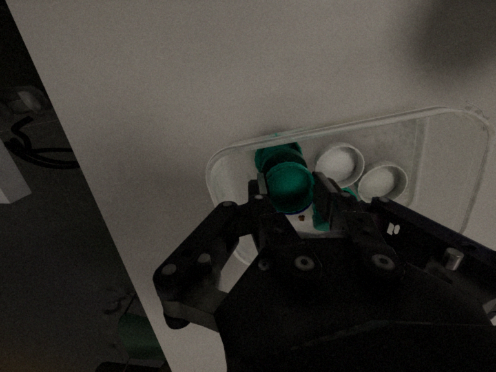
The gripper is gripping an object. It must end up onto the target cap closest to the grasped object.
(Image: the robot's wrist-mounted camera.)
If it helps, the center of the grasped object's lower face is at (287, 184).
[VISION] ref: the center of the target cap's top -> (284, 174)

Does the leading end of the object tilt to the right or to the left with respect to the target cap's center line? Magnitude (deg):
left, 5°
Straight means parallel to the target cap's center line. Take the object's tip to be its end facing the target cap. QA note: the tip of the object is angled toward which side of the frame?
Left
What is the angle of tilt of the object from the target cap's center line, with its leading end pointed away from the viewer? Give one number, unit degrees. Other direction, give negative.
0
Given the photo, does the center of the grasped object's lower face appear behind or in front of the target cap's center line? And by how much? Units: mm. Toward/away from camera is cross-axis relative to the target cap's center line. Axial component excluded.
behind, 7.0 mm
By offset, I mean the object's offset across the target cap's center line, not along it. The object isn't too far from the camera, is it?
Yes, it is.
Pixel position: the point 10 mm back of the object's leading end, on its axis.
(289, 189)
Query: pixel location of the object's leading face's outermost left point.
(262, 189)
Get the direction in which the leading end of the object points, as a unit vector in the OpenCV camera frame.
[0.00, -0.45, 0.89]
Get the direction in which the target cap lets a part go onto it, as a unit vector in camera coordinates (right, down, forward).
[0.08, -0.47, 0.88]
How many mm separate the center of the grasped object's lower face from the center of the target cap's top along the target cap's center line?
4.2 mm
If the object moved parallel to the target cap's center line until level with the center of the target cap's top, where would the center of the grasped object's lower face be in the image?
(286, 181)
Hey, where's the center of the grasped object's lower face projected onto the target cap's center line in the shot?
(284, 176)
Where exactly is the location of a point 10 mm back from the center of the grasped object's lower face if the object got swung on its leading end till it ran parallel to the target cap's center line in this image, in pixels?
(288, 190)
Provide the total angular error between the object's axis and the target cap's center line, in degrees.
5°
